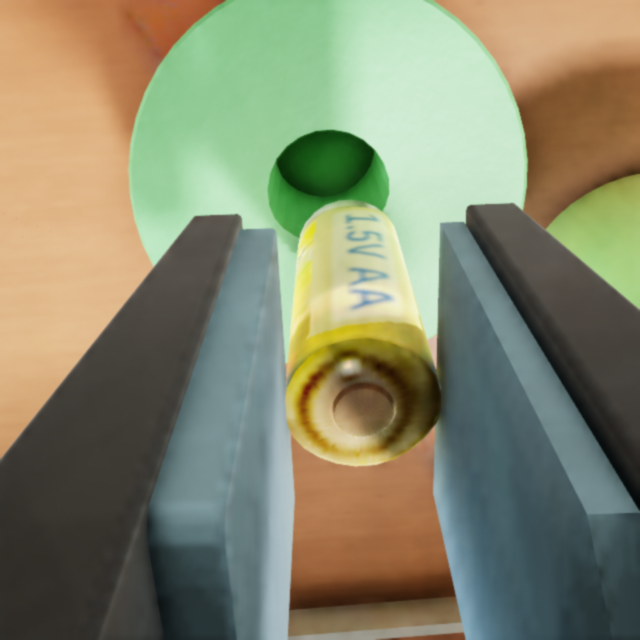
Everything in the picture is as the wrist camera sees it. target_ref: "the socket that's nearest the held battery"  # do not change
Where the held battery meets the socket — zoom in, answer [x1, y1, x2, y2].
[140, 70, 500, 430]
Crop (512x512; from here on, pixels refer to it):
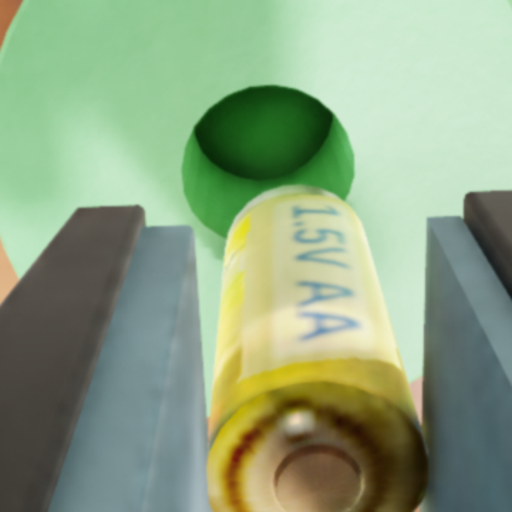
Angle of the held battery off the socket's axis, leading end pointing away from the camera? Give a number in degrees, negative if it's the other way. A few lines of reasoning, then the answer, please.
Leading end at (296,251)
30 mm back along its center line: (309,380)
If it were straight, that would be at (315,376)
The difference has a component of 3.4 px away from the camera
At about 12.1 px/mm, that's 3.4 / 12.1 = 0.3 mm
Its back end leans asin(0.3 / 30) = 1° that way, so its leading end points toward the camera
Answer: -1
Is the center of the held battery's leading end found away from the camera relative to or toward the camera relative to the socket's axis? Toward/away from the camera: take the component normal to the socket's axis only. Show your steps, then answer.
Leading end at (296,251), socket at (268,173)
Gap along the axis ≈ 1.3 mm
Pushed straight in, it lands at (295,247)
Its miss has a component of 77.1 px away from the camera
Scale that way ≈ 9.66 px/mm
Offset = 77.1 / 9.66 = 8.0 mm
Answer: Away
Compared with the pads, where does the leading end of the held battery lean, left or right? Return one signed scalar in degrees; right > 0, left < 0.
0
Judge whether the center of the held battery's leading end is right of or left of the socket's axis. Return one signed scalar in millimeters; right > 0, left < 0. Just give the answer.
1.7
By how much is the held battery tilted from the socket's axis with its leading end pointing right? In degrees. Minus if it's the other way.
1
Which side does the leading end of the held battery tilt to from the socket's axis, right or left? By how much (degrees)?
Right, 1°
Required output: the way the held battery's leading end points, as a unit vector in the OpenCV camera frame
[0.00, -0.41, 0.91]
